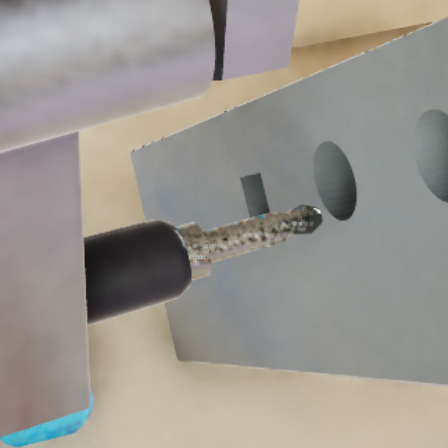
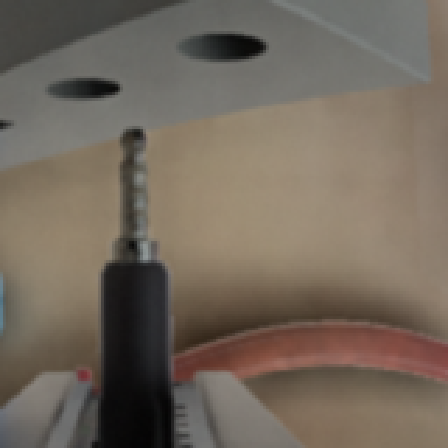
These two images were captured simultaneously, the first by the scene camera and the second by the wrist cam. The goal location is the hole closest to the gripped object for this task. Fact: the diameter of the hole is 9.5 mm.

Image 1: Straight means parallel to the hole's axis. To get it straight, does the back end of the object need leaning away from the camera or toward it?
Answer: Toward the camera

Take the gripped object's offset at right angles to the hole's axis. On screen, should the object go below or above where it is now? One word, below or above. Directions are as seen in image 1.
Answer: above

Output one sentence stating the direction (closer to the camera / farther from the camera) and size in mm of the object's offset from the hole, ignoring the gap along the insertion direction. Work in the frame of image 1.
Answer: The object is 5.4 mm closer to the camera.

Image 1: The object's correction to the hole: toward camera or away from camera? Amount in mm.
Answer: Away from camera, 5.4 mm.

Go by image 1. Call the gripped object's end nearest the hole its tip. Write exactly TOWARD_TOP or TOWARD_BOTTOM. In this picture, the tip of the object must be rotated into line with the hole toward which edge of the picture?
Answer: TOWARD_BOTTOM

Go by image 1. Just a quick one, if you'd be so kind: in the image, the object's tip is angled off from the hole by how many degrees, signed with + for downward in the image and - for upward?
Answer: -3°
